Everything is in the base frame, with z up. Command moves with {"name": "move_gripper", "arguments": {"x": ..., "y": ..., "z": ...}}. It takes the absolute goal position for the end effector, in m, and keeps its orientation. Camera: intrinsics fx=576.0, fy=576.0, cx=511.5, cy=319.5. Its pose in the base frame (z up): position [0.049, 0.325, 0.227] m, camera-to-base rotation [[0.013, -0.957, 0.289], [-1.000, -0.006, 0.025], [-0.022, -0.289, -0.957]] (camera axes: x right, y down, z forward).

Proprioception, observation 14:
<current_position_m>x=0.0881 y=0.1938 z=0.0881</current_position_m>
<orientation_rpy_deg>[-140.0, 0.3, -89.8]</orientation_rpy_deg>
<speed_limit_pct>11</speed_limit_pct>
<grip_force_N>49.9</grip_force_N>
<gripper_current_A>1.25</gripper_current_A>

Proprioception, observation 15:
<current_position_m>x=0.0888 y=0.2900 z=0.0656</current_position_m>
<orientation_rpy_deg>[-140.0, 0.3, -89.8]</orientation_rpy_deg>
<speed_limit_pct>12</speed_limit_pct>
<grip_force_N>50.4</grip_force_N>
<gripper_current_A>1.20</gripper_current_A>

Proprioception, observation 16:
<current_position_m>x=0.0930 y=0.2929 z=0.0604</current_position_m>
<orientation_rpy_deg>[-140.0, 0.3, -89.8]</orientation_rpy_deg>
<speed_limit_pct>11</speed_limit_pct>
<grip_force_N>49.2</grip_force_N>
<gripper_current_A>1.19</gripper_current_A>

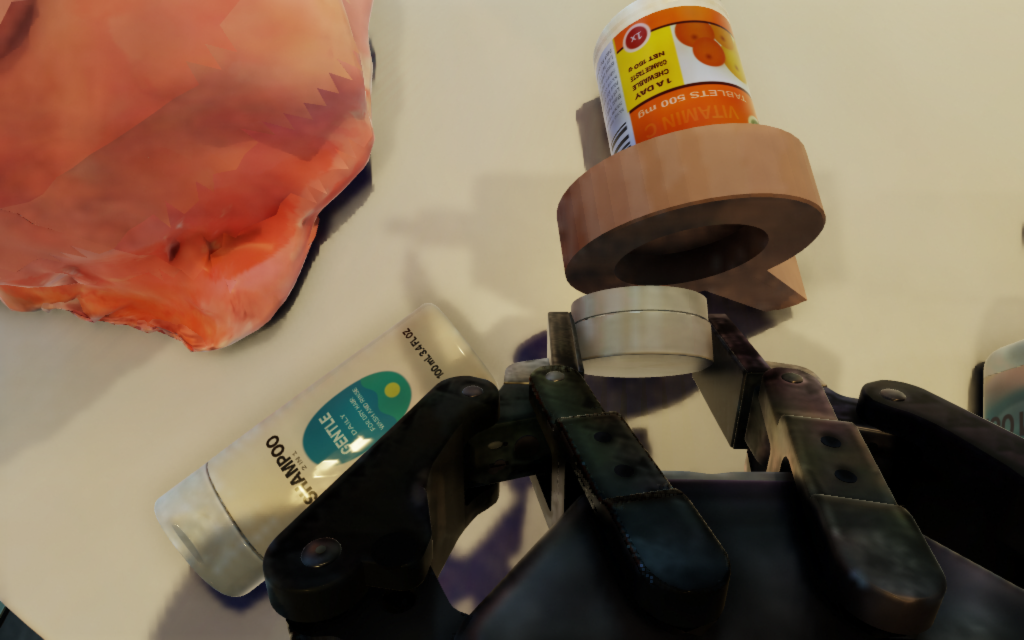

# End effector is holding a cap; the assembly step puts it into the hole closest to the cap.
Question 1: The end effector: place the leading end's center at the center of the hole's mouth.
{"name": "move_gripper", "arguments": {"x": 0.1066, "y": 0.2778, "z": 0.0628}}

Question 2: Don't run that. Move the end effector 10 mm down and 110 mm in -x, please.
{"name": "move_gripper", "arguments": {"x": -0.0170, "y": 0.2929, "z": 0.0504}}

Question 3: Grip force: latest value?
49.2 N
